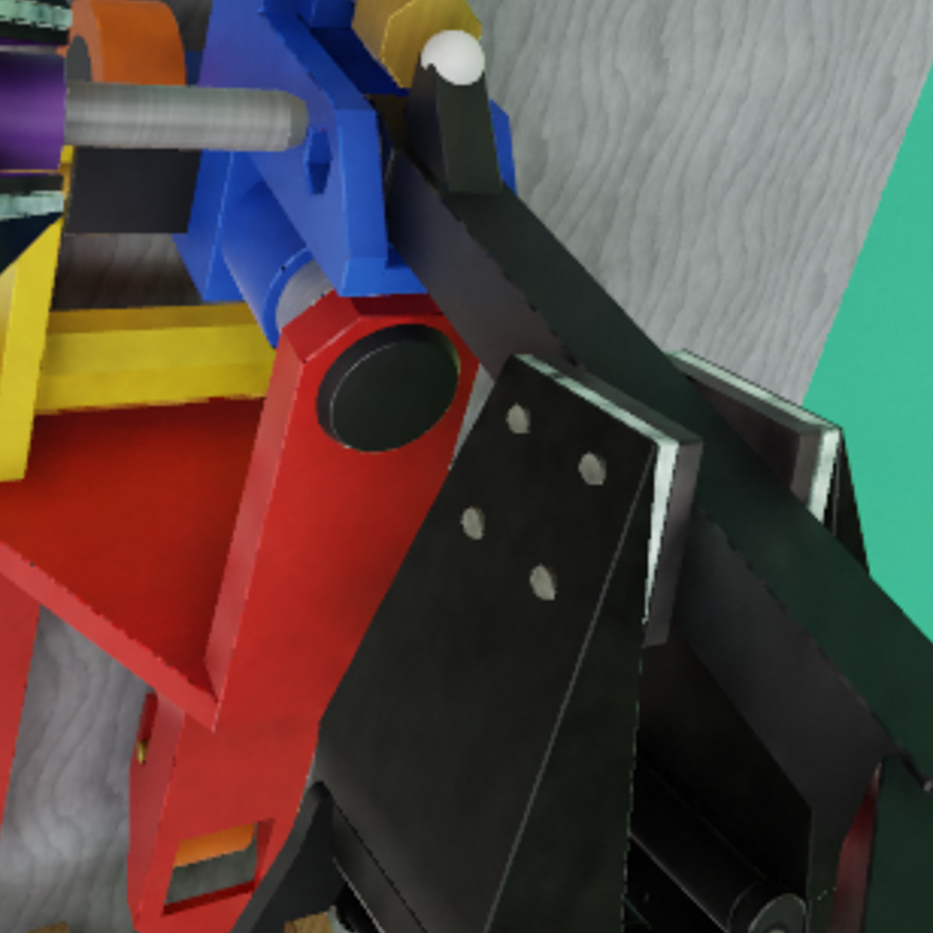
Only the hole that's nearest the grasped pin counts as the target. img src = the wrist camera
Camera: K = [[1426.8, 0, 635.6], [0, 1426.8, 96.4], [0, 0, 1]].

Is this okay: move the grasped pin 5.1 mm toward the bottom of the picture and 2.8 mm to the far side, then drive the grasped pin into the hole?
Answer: No. Tilt the grasped pin's tail end 4.2° to the near side, pivoting on its leading end. Then make that move, and push it straight in.
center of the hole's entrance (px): [317, 160]
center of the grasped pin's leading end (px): [301, 121]
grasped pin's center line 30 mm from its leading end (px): [59, 112]
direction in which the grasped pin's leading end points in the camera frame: [0.87, 0.04, 0.49]
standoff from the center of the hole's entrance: 3.5 mm
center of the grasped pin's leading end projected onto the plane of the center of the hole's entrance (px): [326, 122]
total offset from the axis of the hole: 5.8 mm
